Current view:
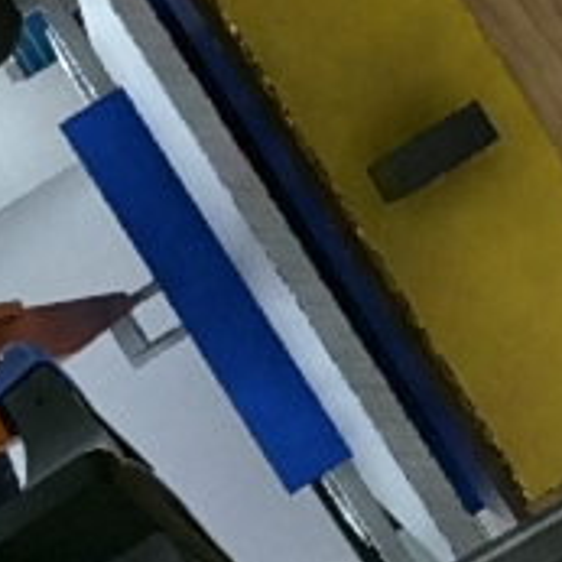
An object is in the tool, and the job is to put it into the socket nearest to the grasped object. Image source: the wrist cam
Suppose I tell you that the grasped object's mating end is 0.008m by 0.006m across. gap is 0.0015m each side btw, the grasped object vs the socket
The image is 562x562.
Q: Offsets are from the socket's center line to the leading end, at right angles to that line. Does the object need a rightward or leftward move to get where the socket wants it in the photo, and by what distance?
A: Rightward, 10 mm
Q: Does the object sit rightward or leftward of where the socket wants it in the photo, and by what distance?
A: Leftward, 10 mm
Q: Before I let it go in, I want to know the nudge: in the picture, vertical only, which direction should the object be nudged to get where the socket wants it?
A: Down
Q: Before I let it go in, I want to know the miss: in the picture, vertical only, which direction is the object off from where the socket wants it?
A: Up
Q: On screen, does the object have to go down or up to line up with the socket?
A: Down
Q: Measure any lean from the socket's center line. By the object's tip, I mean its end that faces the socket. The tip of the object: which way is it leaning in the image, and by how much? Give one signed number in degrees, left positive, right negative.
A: -15°
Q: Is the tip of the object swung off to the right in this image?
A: Yes.
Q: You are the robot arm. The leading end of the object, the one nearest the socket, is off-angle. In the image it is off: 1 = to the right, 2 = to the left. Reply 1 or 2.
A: 1
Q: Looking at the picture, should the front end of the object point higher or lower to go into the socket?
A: lower
